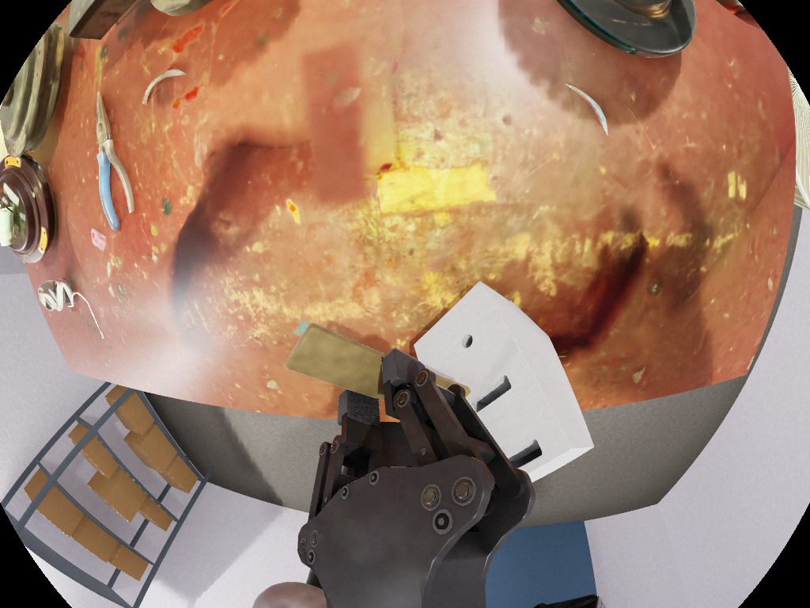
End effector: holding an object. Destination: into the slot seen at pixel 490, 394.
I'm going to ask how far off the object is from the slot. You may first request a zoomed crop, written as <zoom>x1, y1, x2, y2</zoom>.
<zoom>320, 270, 560, 510</zoom>
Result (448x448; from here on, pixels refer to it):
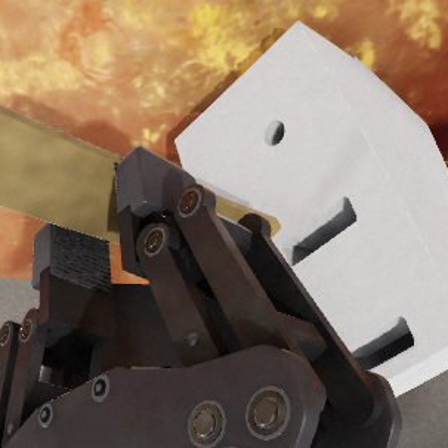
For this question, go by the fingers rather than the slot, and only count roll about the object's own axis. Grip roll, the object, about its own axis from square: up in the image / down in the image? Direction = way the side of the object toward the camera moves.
Up
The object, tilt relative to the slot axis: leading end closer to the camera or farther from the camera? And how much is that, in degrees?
0 deg
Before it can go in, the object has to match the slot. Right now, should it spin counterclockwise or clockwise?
clockwise
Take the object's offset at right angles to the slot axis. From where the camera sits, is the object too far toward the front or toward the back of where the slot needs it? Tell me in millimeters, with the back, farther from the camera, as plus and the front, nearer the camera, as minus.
+12 mm
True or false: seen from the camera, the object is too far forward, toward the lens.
False
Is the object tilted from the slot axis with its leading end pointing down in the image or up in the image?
Down
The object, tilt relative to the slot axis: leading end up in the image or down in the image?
Down
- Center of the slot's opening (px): (318, 232)
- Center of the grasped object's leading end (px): (255, 247)
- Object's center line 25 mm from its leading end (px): (197, 229)
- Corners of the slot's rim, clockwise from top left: (280, 243), (346, 194), (358, 219), (290, 268)
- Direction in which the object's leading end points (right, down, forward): [0.74, 0.41, 0.54]
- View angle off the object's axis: 41 deg
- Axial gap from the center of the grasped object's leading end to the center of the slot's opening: 13 mm
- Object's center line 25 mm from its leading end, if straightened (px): (196, 234)
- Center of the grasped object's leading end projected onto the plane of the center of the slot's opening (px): (282, 253)
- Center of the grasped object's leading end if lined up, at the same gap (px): (292, 225)
